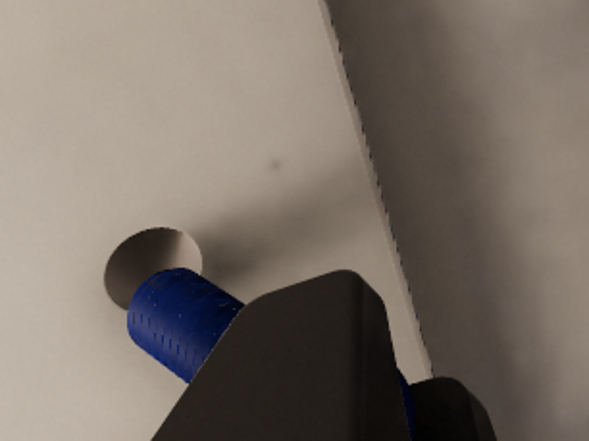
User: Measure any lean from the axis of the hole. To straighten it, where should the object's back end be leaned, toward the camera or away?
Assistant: It should be leaned away from the camera.

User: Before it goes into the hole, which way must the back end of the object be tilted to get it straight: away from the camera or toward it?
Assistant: The back end must be tilted 4.9° away from the camera.

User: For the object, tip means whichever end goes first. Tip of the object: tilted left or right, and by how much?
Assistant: Left by 18.3°

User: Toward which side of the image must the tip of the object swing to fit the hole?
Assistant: Right

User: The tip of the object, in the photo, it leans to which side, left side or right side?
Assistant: left
